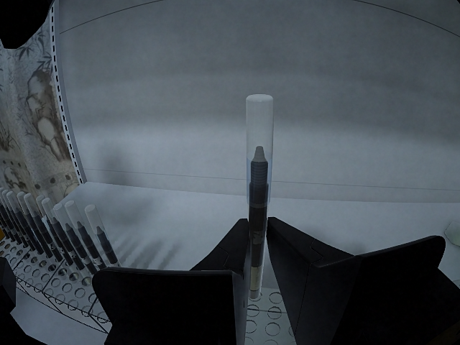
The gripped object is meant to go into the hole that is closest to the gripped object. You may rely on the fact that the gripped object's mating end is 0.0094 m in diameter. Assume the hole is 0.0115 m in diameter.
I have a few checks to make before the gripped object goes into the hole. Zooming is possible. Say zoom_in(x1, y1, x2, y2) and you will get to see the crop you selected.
zoom_in(220, 230, 320, 330)
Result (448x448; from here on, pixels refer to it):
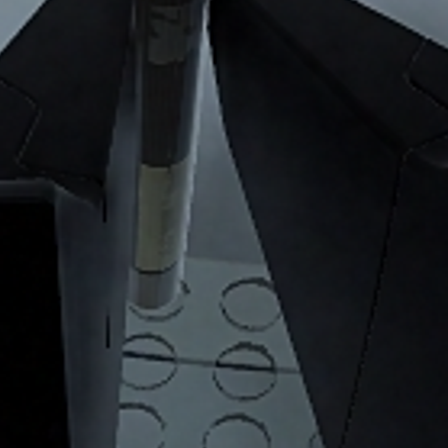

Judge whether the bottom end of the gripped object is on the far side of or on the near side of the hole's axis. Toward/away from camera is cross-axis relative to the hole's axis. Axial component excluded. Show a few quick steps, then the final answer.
Bottom at [150, 287], hole at [144, 359]
Gap along the axis ≈ 34.2 mm
Pushed straight in, it lands at [142, 378]
Its miss has a component of 18.7 px to the near side
Scale that way ≈ 4.58 px/mm
Offset = 18.7 / 4.58 = 4.1 mm
Answer: Near side

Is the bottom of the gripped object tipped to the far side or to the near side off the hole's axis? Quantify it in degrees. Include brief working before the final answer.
If it were straight, the gripped object would be seen about 31° from end-on
It's seen about 28° from end-on
Its back end leans 31 - 28 = 3° to the near side, so its bottom points to the far side
Answer: 3° to the far side

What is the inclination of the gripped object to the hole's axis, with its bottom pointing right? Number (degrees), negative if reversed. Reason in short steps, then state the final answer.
Bottom at [150, 287]
50 mm back along its center line: [161, 98]
If it were straight, that would be at [164, 78]
The difference has a component of 1.6 px left
At about 8.17 px/mm, that's 1.6 / 8.17 = 0.2 mm
Its back end leans asin(0.2 / 50) = 0° that way
Answer: 0

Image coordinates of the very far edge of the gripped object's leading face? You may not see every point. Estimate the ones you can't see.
[152, 261]

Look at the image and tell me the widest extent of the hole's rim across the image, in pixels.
63

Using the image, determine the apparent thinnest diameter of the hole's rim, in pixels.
53

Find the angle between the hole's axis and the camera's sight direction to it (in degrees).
27

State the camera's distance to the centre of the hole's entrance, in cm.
19.9 cm
